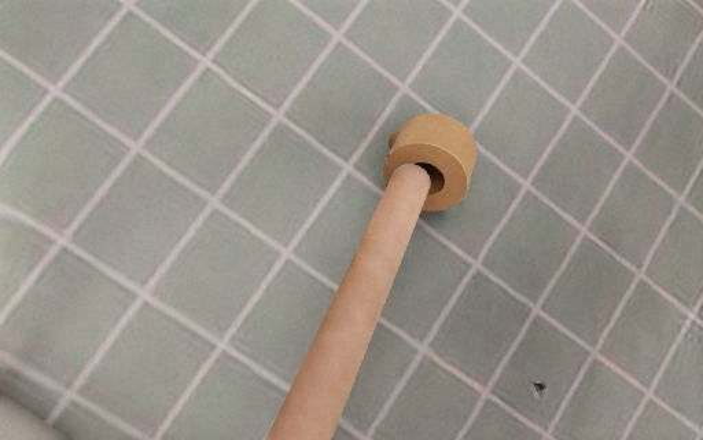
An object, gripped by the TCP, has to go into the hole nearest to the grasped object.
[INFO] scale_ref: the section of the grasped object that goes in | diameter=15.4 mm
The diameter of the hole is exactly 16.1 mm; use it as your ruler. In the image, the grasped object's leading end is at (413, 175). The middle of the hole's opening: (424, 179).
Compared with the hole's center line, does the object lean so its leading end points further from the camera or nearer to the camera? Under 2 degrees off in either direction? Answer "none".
none
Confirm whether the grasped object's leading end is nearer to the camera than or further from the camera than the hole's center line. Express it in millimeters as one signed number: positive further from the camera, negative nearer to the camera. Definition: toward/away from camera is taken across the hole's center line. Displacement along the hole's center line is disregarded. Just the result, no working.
-0.4
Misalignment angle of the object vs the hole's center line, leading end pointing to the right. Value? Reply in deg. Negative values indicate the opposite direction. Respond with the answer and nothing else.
+0.6
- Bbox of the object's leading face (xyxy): [397, 161, 430, 188]
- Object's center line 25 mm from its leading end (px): (395, 217)
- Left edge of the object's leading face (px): (398, 169)
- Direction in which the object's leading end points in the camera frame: [0.35, -0.68, 0.65]
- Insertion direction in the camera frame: [0.34, -0.67, 0.66]
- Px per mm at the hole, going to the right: 2.5
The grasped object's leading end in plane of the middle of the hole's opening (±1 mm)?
Yes
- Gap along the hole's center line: 0.6 mm
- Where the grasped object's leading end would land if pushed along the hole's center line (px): (414, 174)
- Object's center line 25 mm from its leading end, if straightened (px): (396, 217)
